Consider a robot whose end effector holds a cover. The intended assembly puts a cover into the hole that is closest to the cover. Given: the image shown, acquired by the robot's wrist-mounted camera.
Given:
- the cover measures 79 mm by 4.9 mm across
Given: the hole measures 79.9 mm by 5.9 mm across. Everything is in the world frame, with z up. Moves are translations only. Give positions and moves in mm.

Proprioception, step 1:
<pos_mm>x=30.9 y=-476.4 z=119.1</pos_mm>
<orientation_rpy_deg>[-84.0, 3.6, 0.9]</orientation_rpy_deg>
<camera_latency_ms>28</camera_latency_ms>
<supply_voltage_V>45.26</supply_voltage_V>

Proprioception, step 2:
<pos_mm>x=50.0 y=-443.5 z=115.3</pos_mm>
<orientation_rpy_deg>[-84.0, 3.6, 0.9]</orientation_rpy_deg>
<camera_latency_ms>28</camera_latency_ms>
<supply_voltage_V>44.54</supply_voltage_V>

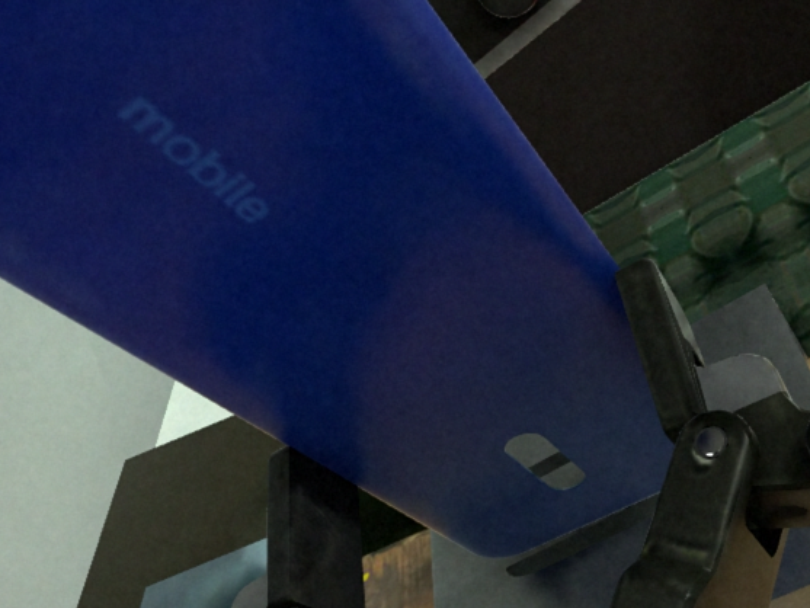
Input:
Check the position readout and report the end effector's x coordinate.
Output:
50.0

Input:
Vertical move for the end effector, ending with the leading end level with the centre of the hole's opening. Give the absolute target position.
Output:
x=50.0 y=-443.5 z=112.4

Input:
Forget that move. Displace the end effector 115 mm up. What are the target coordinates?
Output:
x=50.0 y=-443.5 z=230.3

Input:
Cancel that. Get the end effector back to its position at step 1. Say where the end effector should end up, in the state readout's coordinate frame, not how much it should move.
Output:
x=30.9 y=-476.4 z=119.1
